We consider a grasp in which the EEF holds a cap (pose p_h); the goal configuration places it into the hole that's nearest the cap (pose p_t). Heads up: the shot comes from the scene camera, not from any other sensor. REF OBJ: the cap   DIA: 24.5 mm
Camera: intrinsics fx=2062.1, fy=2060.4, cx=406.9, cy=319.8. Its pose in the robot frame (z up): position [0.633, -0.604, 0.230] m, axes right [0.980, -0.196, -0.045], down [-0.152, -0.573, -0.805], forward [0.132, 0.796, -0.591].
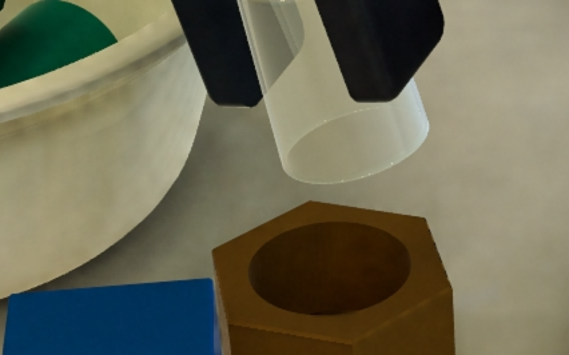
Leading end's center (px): [355, 144]
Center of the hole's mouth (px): [329, 267]
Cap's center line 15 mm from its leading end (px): [330, 62]
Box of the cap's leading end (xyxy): [282, 106, 429, 184]
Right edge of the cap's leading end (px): [429, 125]
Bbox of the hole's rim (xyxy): [248, 221, 411, 315]
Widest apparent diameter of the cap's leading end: 152 px
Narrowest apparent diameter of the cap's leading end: 67 px
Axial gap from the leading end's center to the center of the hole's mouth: 25.2 mm
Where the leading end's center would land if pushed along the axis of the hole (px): [364, 273]
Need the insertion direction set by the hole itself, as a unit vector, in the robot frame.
[0.00, 0.00, -1.00]
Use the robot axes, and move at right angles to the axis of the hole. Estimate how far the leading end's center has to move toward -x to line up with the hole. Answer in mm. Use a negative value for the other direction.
5.4
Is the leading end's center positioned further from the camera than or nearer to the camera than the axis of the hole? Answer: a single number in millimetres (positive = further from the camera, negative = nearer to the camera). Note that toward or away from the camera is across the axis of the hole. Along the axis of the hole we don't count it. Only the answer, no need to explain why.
-2.5
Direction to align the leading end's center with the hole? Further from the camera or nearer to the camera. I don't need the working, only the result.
Further
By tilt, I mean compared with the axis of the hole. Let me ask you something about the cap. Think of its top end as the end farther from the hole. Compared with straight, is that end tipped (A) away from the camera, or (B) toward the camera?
A
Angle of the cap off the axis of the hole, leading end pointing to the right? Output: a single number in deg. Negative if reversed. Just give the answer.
12
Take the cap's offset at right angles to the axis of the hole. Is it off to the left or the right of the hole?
right
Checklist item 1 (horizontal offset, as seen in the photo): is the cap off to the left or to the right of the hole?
Right
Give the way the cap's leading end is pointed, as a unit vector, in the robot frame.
[0.19, -0.11, -0.98]
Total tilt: 13°
